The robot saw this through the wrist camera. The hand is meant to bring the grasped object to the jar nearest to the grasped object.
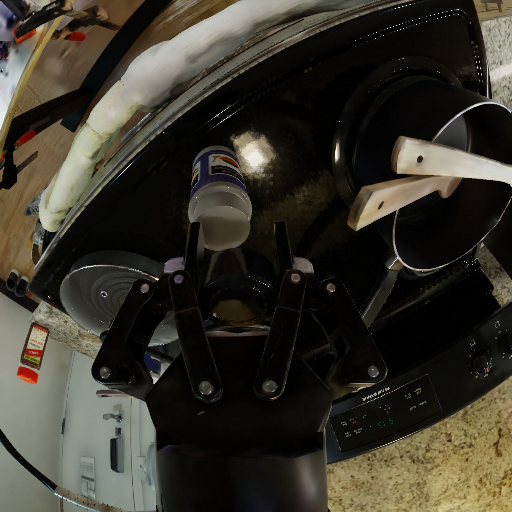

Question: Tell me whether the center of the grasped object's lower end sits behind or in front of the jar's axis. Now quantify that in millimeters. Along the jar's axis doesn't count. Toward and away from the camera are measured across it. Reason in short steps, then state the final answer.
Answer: Leading end at [237, 277], jar at [221, 230]
Gap along the axis ≈ 37.0 mm
Pushed straight on, it lands at [231, 237]
Its miss has a component of 8.6 px away from the viewer
Scale that way ≈ 1.14 px/mm
Offset = 8.6 / 1.14 = 7.5 mm
Answer: Behind, 7.5 mm
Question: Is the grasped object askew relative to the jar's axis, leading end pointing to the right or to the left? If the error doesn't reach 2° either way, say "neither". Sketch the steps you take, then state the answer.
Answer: Leading end at [237, 277]
20 mm back along its center line: [238, 303]
If it were straight, that would be at [241, 304]
The difference has a component of 3.5 px to the left
At about 1.86 px/mm, that's 3.5 / 1.86 = 1.9 mm
Its tail end leans asin(1.9 / 20) = 5° that way, so its leading end points to the right
Answer: Right
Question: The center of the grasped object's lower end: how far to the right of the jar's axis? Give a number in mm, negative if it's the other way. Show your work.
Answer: Leading end at [237, 277], jar at [221, 230]
Gap along the axis ≈ 37.0 mm
Pushed straight on, it lands at [231, 237]
Its miss has a component of 8.9 px to the right
Scale that way ≈ 1.46 px/mm
Offset = 8.9 / 1.46 = 6.1 mm
Answer: 6.1
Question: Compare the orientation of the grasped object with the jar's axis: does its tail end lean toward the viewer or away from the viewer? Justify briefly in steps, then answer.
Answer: Leading end at [237, 277]
20 mm back along its center line: [238, 303]
If it were straight, that would be at [241, 304]
The difference has a component of 1.6 px toward the viewer
At about 1.07 px/mm, that's 1.6 / 1.07 = 1.5 mm
Its tail end leans asin(1.5 / 20) = 4° that way, so its leading end points away from the viewer
Answer: Toward
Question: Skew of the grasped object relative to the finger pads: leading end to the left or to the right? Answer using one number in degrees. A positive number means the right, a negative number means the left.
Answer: -1
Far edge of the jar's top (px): [224, 251]
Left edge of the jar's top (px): [193, 233]
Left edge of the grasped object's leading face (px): [200, 279]
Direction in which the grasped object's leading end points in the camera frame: [-0.07, -0.64, 0.77]
